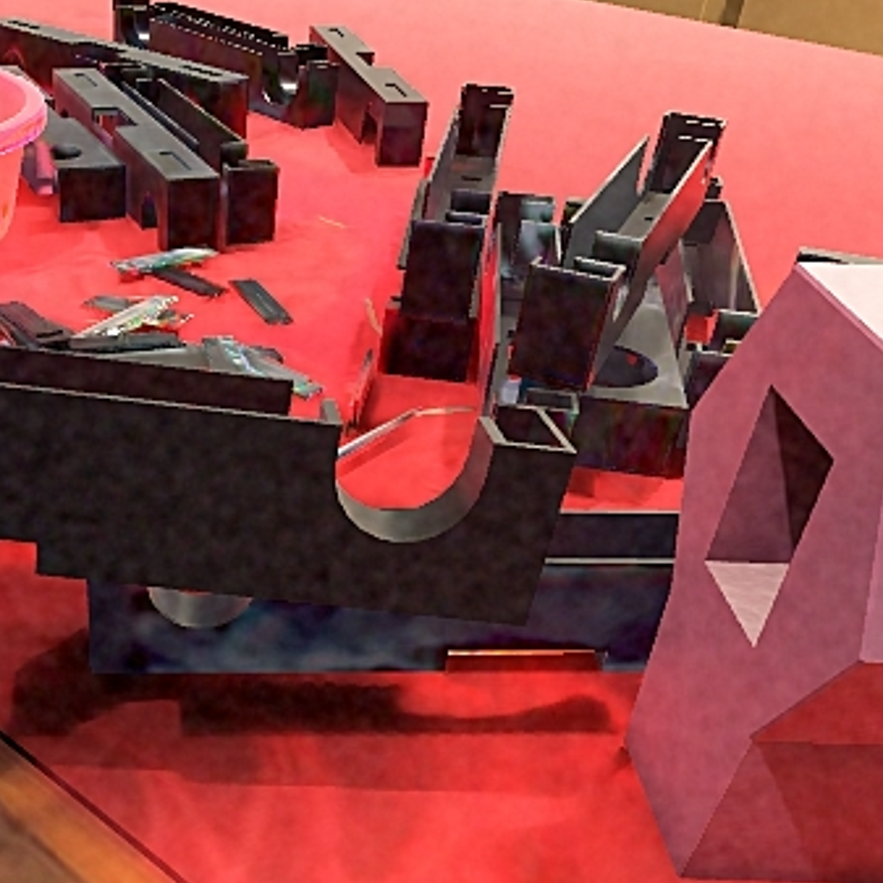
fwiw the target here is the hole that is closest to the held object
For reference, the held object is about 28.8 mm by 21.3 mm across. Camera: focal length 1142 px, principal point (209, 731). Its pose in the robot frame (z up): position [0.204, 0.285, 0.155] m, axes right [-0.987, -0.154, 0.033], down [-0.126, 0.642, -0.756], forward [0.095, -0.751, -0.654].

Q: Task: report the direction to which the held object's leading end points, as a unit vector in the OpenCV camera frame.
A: [0.99, 0.10, 0.07]

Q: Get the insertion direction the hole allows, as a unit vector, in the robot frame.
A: [-0.99, -0.14, 0.00]

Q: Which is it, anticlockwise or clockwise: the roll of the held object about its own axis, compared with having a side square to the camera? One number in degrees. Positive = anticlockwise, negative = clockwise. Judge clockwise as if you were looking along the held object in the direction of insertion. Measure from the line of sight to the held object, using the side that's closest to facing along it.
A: -20

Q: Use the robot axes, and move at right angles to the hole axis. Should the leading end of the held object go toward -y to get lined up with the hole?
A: no

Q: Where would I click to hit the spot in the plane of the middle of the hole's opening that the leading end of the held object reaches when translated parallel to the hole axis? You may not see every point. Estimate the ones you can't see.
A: (755, 524)

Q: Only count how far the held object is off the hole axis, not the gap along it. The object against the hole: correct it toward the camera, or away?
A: toward the camera

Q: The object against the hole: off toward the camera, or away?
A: away

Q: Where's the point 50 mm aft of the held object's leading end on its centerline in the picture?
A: (225, 482)

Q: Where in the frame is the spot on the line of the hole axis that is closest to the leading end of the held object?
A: (538, 507)

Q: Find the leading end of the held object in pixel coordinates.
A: (533, 516)

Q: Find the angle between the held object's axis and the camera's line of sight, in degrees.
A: 72°

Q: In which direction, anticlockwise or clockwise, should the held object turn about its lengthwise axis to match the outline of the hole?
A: clockwise

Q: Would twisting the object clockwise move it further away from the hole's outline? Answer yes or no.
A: No

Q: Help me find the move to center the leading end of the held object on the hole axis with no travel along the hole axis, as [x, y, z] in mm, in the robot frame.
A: [-0.2, 1.1, 2.2]

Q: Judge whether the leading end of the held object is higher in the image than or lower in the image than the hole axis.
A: lower

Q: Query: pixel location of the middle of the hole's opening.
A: (762, 516)

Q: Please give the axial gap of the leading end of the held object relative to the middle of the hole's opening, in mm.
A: 35.8 mm

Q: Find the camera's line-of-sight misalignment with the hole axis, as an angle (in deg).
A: 64°

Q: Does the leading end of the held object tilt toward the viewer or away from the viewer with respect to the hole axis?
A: away

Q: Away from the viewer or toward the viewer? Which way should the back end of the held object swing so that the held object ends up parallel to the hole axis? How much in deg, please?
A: away, 3°
